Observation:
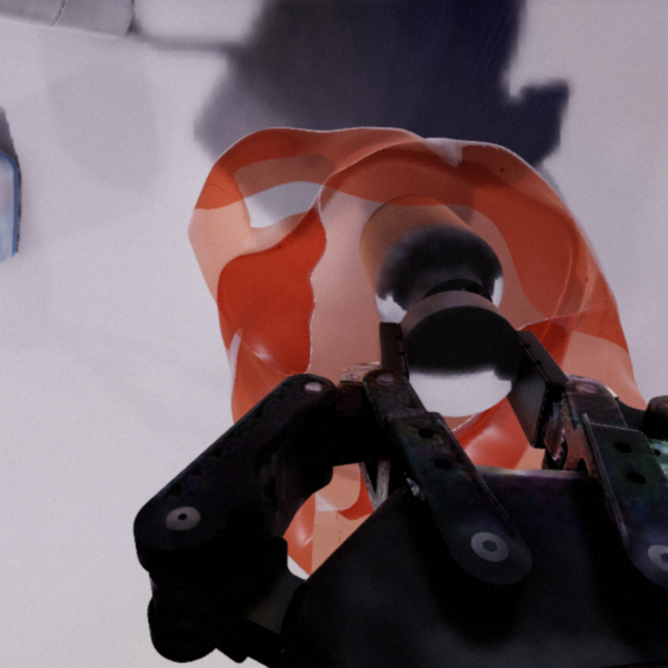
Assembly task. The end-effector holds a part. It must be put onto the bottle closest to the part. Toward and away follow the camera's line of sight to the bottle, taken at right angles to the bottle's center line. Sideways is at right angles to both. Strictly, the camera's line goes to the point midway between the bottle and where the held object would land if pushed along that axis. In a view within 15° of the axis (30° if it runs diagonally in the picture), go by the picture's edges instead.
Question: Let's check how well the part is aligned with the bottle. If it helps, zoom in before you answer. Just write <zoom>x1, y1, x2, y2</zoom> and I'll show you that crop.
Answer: <zoom>290, 240, 500, 450</zoom>
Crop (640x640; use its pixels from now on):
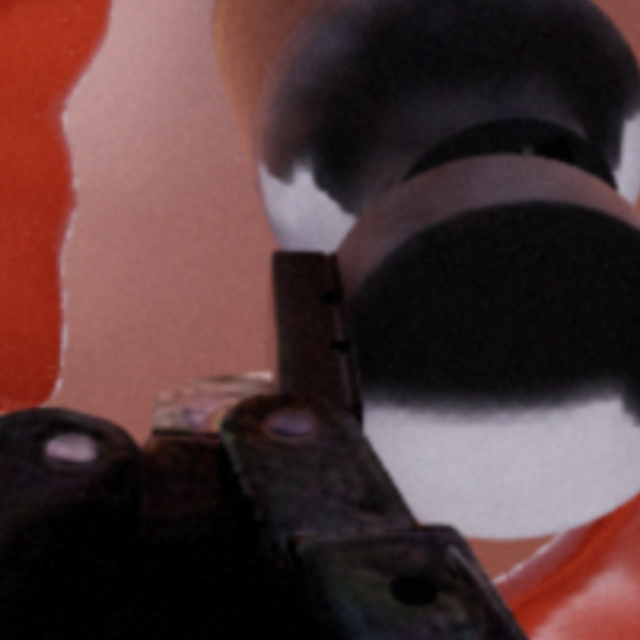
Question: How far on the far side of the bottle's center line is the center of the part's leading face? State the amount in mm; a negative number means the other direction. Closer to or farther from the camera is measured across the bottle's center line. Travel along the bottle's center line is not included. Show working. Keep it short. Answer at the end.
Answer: Leading end at (491, 321), bottle at (501, 231)
Gap along the axis ≈ 26.0 mm
Pushed straight on, it lands at (435, 222)
Its miss has a component of 40.8 px to the near side
Scale that way ≈ 6.83 px/mm
Offset = 40.8 / 6.83 = 6.0 mm
Final answer: -6.0
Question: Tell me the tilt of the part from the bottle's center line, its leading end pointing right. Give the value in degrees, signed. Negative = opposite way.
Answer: 3
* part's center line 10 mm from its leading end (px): (508, 360)
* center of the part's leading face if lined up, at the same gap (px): (566, 330)
